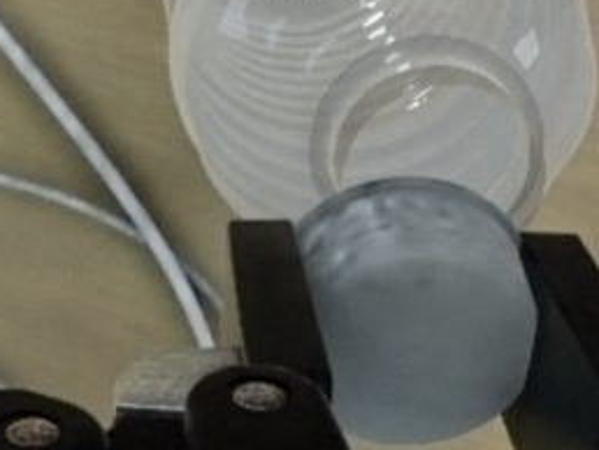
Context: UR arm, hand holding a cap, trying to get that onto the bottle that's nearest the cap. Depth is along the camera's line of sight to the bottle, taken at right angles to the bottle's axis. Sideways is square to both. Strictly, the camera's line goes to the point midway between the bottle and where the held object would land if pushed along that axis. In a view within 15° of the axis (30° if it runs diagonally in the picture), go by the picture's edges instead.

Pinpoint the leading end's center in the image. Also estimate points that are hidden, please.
(397, 285)
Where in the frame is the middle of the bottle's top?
(431, 159)
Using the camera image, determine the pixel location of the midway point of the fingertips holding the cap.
(394, 301)
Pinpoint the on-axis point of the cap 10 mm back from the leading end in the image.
(412, 342)
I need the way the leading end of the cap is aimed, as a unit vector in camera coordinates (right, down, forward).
[-0.01, -0.49, 0.87]
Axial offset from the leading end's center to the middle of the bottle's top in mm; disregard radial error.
28.7 mm
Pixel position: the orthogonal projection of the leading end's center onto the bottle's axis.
(481, 254)
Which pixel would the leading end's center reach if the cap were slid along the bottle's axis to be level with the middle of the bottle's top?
(359, 186)
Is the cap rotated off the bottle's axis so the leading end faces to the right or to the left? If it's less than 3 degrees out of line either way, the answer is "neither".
Right
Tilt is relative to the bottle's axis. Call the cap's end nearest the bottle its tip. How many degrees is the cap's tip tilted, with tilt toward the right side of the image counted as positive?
4.8°
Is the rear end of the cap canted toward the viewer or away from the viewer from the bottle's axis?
Away
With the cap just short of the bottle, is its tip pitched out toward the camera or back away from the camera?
Out toward the camera
